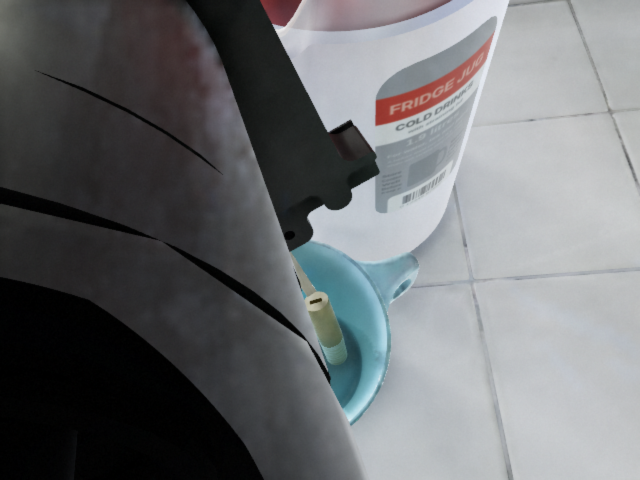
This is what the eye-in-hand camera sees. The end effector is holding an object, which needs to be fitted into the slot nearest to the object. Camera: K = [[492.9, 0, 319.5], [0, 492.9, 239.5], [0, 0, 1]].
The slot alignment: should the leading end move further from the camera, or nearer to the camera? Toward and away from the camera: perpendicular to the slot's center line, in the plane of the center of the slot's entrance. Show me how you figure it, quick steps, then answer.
Leading end at [311, 293], slot at [315, 301]
Gap along the axis ≈ 3.5 mm
Pushed straight in, it lands at [313, 298]
Its miss has a component of 3.1 px further from the camera
Scale that way ≈ 1.57 px/mm
Offset = 3.1 / 1.57 = 2.0 mm
Final answer: Nearer
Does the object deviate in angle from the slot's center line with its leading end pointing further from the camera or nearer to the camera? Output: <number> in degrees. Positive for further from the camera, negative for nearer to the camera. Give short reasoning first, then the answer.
If it were straight, the object would be seen about 46° from end-on
It's seen about 58° from end-on
Its tail end leans 58 - 46 = 12° further from the camera, so its leading end points nearer to the camera
Final answer: -12
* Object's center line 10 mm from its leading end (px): [301, 277]
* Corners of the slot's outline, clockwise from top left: [309, 301], [321, 297], [322, 301], [309, 304]
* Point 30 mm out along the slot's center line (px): [295, 253]
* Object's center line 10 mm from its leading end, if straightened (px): [305, 278]
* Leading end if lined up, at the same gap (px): [313, 296]
